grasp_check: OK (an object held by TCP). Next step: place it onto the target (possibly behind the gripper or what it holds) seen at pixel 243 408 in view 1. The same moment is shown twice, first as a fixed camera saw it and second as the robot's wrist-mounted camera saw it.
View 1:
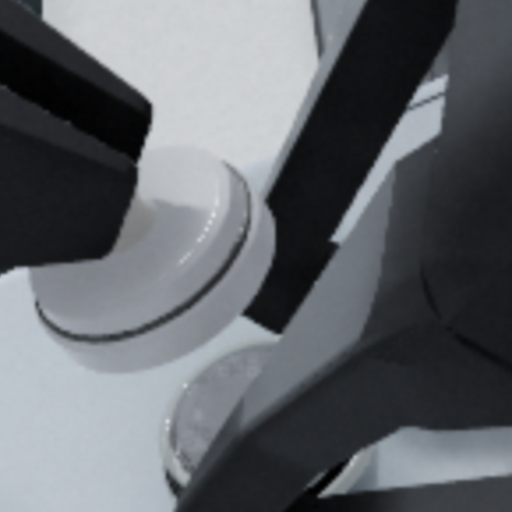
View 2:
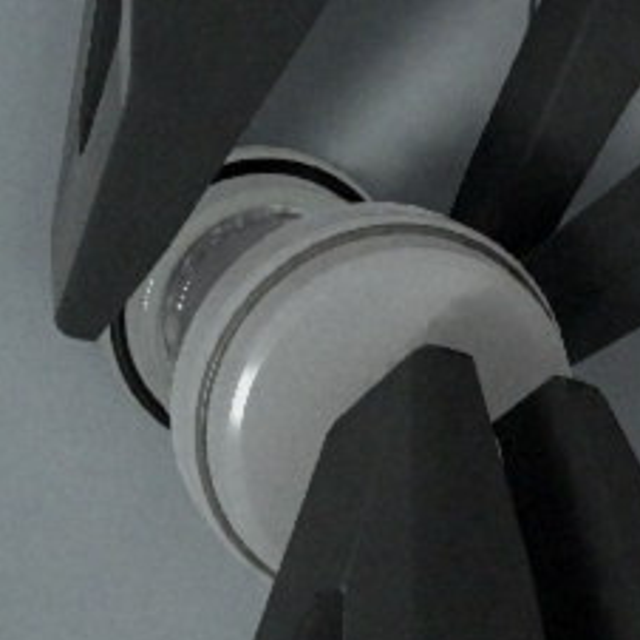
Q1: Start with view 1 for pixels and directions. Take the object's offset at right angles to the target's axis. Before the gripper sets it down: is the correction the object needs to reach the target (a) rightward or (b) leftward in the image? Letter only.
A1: b

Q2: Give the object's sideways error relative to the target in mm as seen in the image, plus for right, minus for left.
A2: +2 mm

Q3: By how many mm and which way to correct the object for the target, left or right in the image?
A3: 2 mm left

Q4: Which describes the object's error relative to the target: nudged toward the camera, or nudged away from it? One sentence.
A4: It's nudged away from the camera.

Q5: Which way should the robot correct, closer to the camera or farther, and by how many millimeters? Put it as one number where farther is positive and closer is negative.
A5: -1 mm
